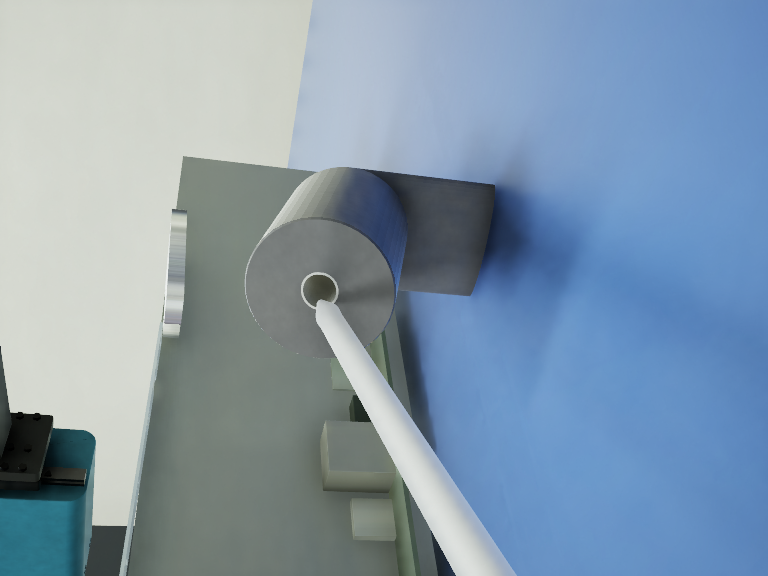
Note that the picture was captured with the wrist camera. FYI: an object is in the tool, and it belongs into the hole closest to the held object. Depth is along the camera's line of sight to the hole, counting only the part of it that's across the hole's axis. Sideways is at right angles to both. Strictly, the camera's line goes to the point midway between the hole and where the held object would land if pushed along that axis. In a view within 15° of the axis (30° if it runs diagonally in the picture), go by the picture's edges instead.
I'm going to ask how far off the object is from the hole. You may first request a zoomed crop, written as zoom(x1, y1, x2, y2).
zoom(250, 240, 370, 360)
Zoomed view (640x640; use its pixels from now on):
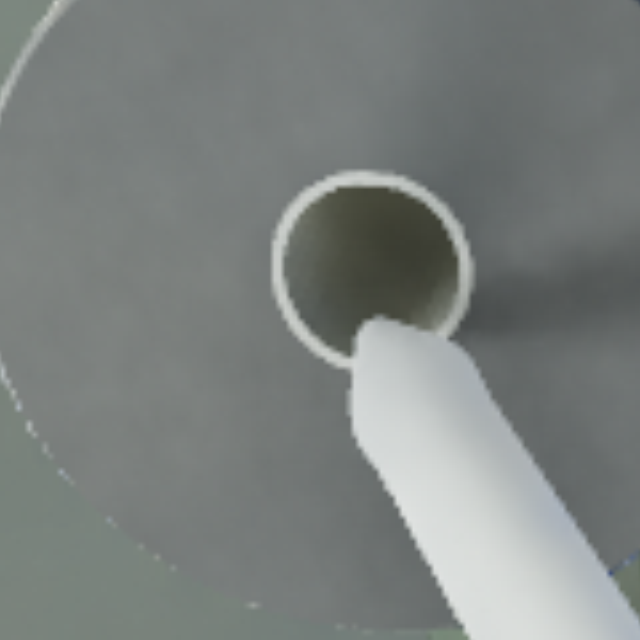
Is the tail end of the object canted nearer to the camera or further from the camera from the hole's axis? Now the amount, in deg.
14° nearer
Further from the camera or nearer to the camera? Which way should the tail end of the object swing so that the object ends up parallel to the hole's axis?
further
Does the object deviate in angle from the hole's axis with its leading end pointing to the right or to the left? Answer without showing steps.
left
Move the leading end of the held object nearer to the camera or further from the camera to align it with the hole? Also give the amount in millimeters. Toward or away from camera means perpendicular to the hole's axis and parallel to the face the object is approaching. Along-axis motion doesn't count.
1.7 mm nearer
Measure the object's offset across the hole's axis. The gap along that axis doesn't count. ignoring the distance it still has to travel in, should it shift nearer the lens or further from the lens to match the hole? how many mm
nearer the lens, 1.7 mm
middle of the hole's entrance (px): [370, 273]
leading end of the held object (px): [378, 339]
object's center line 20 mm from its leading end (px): [450, 476]
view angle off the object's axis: 18°
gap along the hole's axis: 2.4 mm
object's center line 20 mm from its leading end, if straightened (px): [299, 540]
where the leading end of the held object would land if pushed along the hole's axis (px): [386, 318]
